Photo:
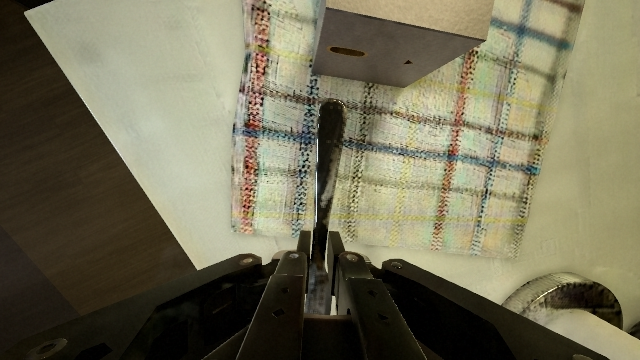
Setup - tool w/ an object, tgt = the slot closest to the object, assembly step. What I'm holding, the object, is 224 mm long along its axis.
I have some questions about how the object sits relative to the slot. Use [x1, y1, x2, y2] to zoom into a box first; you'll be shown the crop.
[230, 0, 440, 210]
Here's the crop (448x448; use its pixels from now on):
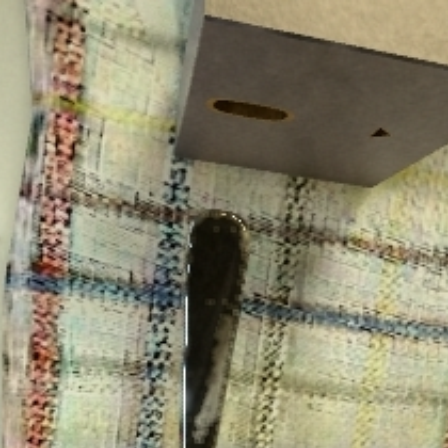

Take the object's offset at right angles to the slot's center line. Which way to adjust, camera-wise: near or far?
Near.

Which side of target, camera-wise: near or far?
Far.

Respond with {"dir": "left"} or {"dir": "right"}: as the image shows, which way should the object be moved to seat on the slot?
{"dir": "right"}

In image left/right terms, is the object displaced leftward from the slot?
Yes
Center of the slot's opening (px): (250, 110)
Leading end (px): (221, 210)
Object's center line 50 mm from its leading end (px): (204, 380)
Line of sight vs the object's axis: 73.3°
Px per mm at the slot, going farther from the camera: 2.0
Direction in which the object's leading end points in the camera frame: [0.10, -0.99, -0.12]

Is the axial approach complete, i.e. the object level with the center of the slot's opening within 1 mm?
No
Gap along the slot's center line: 25.1 mm
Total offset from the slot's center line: 6.5 mm
